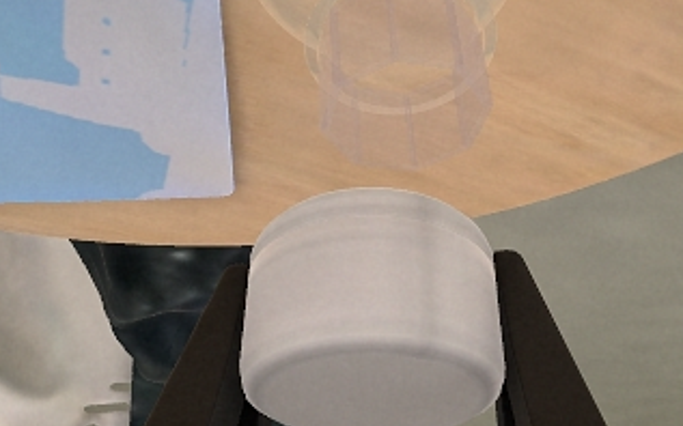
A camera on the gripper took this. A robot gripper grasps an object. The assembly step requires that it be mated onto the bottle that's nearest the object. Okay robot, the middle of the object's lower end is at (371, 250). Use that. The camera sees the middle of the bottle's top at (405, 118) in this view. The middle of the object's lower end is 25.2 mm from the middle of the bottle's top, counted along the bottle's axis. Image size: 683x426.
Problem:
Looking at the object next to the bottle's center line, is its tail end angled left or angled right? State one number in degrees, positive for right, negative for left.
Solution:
-3
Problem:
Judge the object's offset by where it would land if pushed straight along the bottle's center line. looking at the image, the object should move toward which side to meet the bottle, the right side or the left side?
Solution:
the right side
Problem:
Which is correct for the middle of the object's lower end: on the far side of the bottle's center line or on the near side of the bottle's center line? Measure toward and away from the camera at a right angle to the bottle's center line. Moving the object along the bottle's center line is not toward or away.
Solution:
Near side
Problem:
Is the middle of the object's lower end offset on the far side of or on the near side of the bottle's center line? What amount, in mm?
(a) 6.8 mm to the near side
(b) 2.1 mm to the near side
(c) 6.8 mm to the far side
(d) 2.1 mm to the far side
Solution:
b
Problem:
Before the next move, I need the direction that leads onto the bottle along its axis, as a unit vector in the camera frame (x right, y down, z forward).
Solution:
[-0.06, -0.84, 0.55]
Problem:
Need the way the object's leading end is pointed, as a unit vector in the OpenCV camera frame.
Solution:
[0.00, -0.84, 0.55]
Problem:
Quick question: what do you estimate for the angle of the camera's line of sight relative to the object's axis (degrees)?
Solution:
57°
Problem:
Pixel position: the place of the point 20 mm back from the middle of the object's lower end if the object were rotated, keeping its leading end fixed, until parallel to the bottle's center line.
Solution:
(381, 387)
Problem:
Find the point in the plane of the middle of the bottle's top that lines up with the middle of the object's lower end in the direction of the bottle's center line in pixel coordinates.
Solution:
(362, 113)
